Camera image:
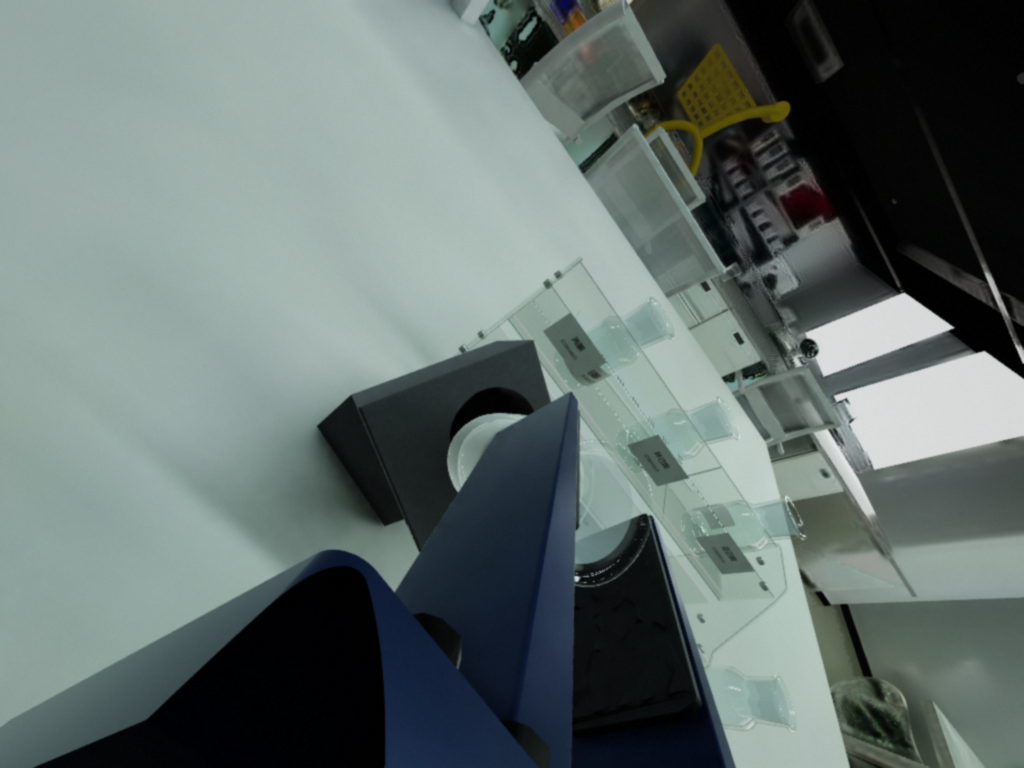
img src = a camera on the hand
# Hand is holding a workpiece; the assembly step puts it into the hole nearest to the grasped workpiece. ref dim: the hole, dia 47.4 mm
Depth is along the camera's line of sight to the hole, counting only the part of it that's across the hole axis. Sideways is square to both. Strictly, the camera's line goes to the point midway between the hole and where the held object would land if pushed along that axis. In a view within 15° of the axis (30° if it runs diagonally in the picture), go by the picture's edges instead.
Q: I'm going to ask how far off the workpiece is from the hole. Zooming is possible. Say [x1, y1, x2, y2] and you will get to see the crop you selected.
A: [340, 270, 720, 650]
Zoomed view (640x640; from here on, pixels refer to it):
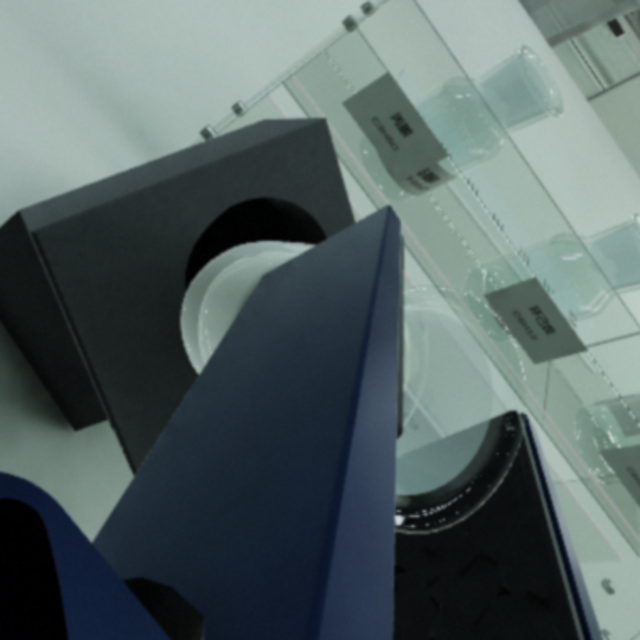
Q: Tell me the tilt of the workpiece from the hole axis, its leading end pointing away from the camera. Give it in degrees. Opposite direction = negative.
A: 11
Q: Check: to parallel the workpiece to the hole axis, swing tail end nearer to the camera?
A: no
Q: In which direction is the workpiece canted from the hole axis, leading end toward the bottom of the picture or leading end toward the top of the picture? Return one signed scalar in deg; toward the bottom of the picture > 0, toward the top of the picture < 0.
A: 3
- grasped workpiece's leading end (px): (257,318)
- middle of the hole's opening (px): (263,278)
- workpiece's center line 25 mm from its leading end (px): (286,334)
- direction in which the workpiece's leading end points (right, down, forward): [-0.33, 0.05, 0.94]
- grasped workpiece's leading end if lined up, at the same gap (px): (271,283)
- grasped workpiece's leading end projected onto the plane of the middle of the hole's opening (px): (249,313)
